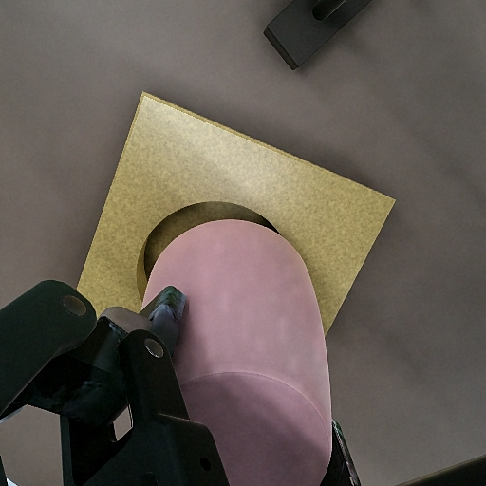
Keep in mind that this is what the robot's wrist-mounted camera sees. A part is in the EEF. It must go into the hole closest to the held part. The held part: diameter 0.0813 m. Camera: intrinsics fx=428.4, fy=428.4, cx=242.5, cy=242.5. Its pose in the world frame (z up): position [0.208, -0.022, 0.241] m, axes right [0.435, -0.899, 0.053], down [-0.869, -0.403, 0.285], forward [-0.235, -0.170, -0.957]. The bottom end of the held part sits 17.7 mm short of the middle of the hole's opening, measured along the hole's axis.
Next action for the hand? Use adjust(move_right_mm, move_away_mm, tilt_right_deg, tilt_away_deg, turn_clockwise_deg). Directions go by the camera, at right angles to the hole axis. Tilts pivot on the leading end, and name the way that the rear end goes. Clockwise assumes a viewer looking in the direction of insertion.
adjust(-7.4, -4.1, 1, 0, 0)
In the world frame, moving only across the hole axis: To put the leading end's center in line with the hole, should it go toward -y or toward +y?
+y
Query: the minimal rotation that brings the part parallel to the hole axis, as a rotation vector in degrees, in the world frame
[1, 0, 0]
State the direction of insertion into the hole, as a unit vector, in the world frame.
[0.00, 0.00, -1.00]
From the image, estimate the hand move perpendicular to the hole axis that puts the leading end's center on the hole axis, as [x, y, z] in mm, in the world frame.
[0.4, 8.4, 0.0]
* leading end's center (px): (230, 298)
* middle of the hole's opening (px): (215, 278)
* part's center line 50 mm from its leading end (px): (231, 351)
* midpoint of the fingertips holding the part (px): (237, 360)
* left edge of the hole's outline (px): (136, 280)
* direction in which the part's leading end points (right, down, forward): [-0.04, -0.28, 0.96]
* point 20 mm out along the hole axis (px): (215, 293)
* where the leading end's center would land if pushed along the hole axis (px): (229, 285)
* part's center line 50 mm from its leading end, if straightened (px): (233, 351)
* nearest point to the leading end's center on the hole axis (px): (215, 291)
